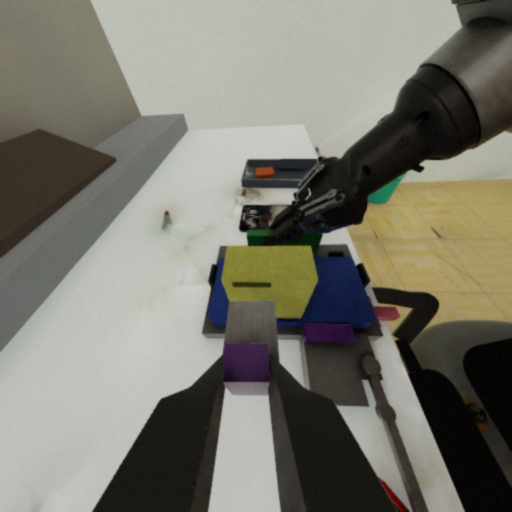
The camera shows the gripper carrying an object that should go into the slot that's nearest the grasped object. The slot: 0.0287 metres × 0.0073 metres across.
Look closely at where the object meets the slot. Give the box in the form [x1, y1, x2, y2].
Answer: [140, 210, 340, 410]
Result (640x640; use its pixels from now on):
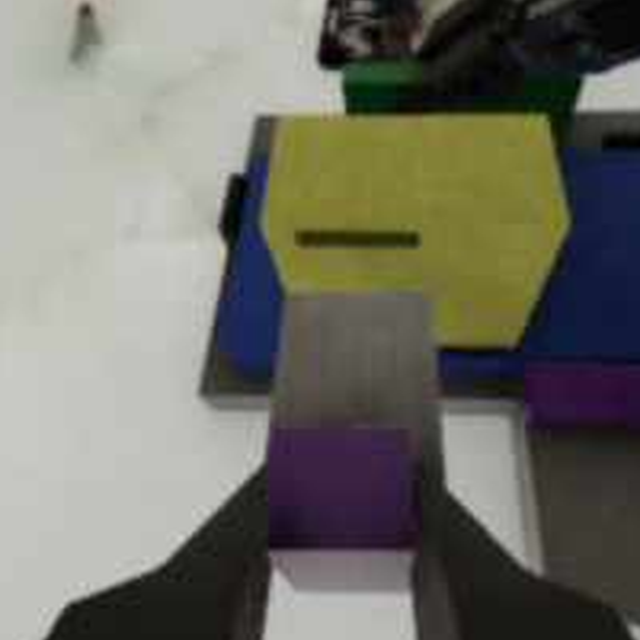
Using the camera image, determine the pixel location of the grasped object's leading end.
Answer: (359, 297)
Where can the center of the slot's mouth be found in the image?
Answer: (357, 239)
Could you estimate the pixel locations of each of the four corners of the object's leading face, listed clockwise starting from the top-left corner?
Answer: (285, 290), (431, 288), (430, 304), (289, 306)
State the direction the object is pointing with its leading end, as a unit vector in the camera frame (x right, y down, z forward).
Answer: [0.01, -0.71, 0.70]
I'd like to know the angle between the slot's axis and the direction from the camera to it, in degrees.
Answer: 60.4°
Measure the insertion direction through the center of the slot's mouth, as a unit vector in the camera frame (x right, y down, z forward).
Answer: [0.03, -0.78, 0.63]
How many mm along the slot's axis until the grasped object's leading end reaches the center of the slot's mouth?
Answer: 20.3 mm
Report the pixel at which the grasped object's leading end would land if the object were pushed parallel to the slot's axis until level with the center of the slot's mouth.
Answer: (363, 207)
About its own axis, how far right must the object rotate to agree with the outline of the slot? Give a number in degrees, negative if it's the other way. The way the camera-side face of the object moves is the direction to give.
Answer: 0.0
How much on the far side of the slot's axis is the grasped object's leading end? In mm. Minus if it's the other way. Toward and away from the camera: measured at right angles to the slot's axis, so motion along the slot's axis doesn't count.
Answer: -13.8
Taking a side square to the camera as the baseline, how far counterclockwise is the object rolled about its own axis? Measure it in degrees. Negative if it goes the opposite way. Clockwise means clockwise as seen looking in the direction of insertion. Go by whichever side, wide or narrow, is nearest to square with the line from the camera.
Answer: 3.7
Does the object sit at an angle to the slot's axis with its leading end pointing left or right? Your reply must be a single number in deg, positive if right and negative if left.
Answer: -1.0
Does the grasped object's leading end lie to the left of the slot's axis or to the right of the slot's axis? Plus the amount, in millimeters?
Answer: Right, 0.9 mm
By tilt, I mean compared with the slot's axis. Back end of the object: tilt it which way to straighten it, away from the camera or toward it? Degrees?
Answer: Away from the camera, 5.8°
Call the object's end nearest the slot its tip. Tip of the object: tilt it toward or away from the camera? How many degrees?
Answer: Toward, 5.8°
